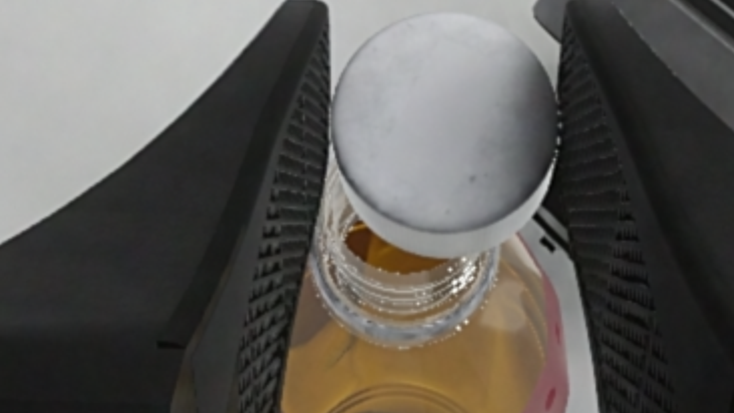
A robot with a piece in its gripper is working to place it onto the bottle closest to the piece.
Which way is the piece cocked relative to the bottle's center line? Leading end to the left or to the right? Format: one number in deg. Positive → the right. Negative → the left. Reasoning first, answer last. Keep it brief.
Leading end at (445, 145)
10 mm back along its center line: (444, 118)
If it were straight, that would be at (448, 107)
The difference has a component of 3.6 px to the left
At about 7.57 px/mm, that's 3.6 / 7.57 = 0.5 mm
Its rear end leans asin(0.5 / 10) = 3° that way, so its leading end points to the right
Answer: 3
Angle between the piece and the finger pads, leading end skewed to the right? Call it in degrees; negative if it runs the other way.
1
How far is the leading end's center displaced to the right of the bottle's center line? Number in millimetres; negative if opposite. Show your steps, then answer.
Leading end at (445, 145), bottle at (403, 200)
Gap along the axis ≈ 12.2 mm
Pushed straight on, it lands at (441, 187)
Its miss has a component of 36.7 px to the right
Scale that way ≈ 6.75 px/mm
Offset = 36.7 / 6.75 = 5.4 mm
Answer: 5.4
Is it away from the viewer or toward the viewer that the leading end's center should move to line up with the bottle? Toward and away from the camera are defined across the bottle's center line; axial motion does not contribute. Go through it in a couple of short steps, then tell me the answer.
Leading end at (445, 145), bottle at (403, 200)
Gap along the axis ≈ 12.2 mm
Pushed straight on, it lands at (441, 187)
Its miss has a component of 15.2 px away from the viewer
Scale that way ≈ 6.38 px/mm
Offset = 15.2 / 6.38 = 2.4 mm
Answer: Toward
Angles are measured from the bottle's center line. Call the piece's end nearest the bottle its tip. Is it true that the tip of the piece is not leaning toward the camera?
Yes
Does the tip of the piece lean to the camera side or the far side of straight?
It leans to the far side, by 9°.
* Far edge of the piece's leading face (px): (448, 47)
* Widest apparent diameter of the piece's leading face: 215 px
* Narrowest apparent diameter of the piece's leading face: 210 px
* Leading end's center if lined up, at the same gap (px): (405, 159)
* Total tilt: 10°
